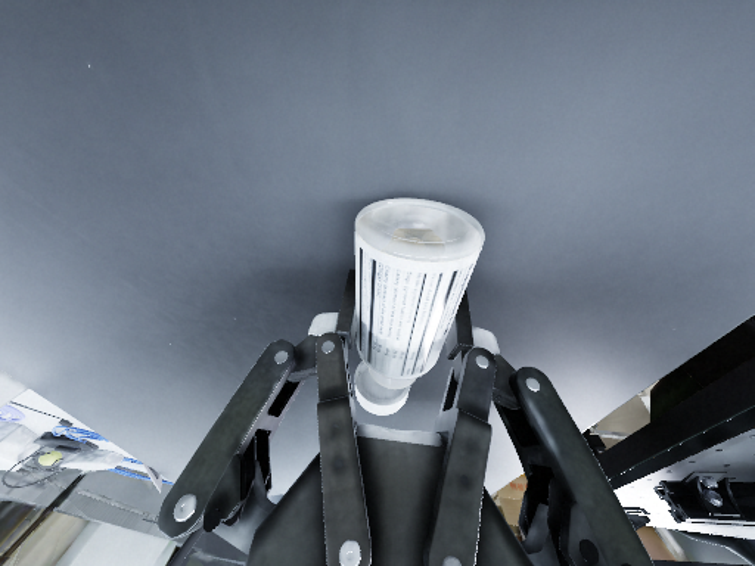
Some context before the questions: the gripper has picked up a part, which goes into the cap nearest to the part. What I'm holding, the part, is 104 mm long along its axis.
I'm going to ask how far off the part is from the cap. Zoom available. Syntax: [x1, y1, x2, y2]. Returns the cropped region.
[230, 190, 510, 470]
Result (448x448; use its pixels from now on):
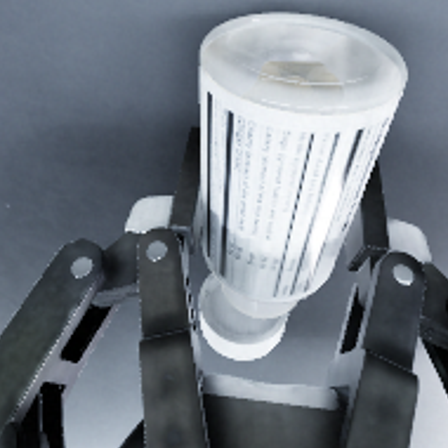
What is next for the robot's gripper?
Swing the part's tail end 3.8° further from the camera, pivoting on its leading end. Shift the part 6 mm to the left and 2 mm nearer to the camera. Then slide it straight in.
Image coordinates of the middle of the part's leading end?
[261, 277]
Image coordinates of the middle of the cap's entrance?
[244, 298]
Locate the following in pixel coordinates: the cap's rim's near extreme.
[237, 337]
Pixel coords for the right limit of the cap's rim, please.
[283, 306]
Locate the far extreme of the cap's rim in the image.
[249, 266]
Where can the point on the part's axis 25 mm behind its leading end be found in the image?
[267, 242]
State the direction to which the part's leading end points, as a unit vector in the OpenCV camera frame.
[-0.05, 0.77, 0.63]
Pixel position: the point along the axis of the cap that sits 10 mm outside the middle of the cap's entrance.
[245, 285]
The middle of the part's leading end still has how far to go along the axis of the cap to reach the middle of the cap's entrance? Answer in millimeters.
14 mm
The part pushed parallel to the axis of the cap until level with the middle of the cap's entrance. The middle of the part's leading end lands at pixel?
[258, 296]
